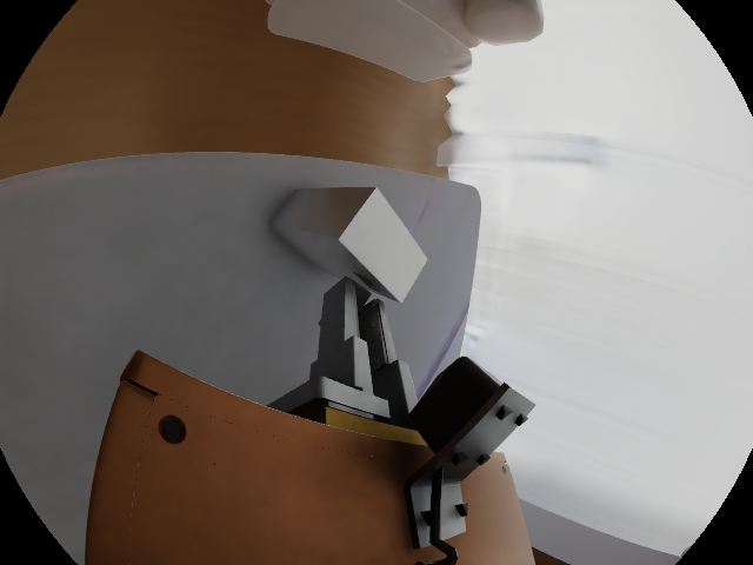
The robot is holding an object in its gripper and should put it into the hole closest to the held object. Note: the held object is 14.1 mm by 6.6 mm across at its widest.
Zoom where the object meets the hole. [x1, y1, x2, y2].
[290, 230, 410, 350]
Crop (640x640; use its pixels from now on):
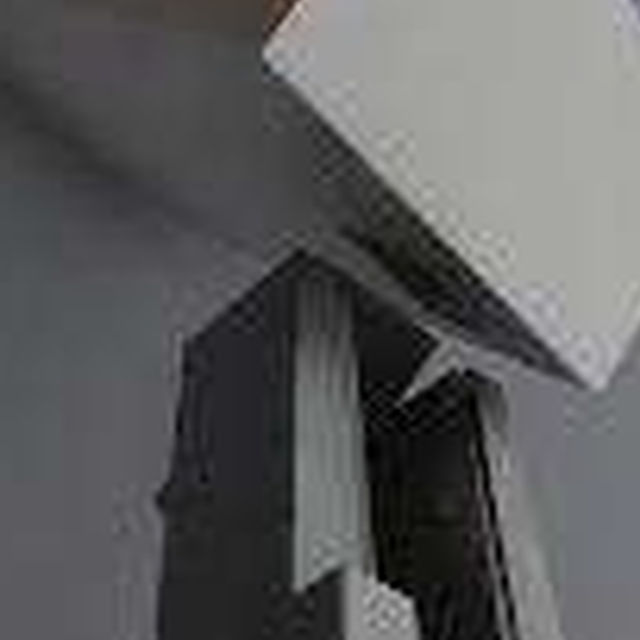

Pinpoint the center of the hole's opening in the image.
x=418, y=283

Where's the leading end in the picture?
x=385, y=301

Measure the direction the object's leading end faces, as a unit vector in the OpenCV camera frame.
[0.56, -0.83, 0.06]

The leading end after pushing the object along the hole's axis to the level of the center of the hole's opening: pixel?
x=405, y=270

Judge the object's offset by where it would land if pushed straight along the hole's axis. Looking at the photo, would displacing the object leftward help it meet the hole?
No

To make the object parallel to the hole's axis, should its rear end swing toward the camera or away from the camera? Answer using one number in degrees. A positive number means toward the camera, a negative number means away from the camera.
+9

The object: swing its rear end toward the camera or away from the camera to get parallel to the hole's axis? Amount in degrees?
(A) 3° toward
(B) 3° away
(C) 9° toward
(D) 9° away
C

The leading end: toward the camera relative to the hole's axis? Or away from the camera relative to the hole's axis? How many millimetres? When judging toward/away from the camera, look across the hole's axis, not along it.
Hard to tell from this view: somewhere between 11 mm toward and 2 mm away. A closer look or another angle would help.

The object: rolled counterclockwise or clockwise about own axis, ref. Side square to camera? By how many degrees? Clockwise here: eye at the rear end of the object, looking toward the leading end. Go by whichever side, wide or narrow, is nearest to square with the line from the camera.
Clockwise, 33°

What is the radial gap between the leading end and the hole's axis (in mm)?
2 mm
